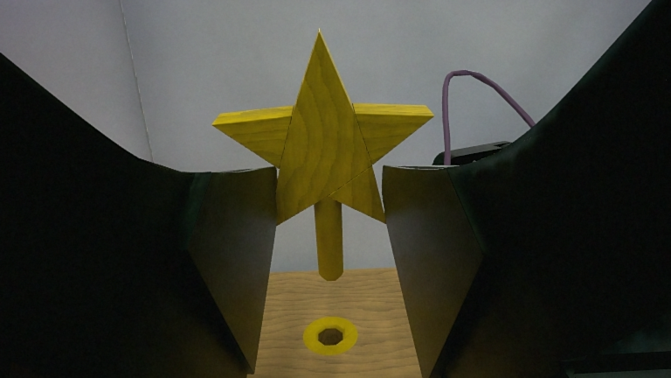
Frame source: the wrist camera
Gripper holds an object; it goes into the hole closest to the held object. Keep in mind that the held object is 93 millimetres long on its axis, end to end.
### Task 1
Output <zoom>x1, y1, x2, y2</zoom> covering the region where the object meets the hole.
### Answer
<zoom>230, 180, 410, 360</zoom>
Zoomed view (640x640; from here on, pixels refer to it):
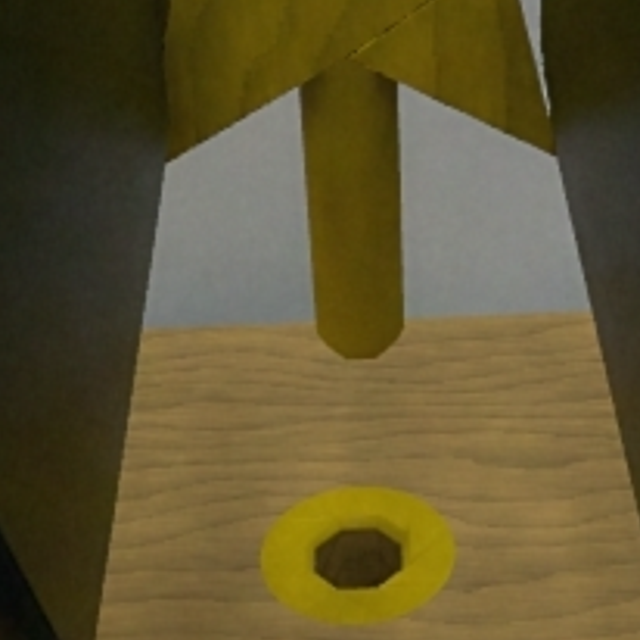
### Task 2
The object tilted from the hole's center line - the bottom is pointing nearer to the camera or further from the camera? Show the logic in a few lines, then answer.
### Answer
If it were straight, the object would be seen about 58° from end-on
It's seen about 47° from end-on
Its top leans 58 - 47 = 11° nearer to the camera, so its bottom points further from the camera
Answer: Further
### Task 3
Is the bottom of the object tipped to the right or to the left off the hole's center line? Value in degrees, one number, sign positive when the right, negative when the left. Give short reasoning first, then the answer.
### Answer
Bottom at (360,336)
30 mm back along its center line: (350,120)
If it were straight, that would be at (348,93)
The difference has a component of 0.2 px to the right
At about 9.4 px/mm, that's 0.2 / 9.4 = 0.0 mm
Its top leans asin(0.0 / 30) = 0° that way
Answer: 0
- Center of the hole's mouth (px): (357,550)
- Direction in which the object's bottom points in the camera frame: [0.03, 0.87, 0.50]
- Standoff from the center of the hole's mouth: 29.7 mm
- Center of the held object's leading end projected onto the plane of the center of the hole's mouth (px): (371,549)
